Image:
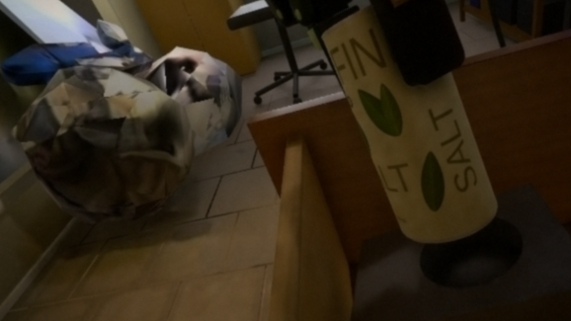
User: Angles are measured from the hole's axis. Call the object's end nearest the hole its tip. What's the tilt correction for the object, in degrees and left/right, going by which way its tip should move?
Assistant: 6° right

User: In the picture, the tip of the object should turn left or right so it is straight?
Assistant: right

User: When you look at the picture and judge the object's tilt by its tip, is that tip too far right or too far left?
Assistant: The tip is too far left.

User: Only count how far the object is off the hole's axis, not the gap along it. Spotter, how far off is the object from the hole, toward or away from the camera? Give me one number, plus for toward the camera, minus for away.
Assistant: +3 mm

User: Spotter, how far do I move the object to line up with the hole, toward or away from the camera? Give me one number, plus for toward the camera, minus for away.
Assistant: -3 mm

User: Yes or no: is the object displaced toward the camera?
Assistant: Yes

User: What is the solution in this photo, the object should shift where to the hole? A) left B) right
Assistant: B

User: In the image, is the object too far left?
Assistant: Yes

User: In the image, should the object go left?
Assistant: No

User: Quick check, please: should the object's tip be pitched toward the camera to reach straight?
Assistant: No

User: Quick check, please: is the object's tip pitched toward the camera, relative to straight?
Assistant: Yes

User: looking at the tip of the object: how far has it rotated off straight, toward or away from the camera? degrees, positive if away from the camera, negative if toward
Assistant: -6°
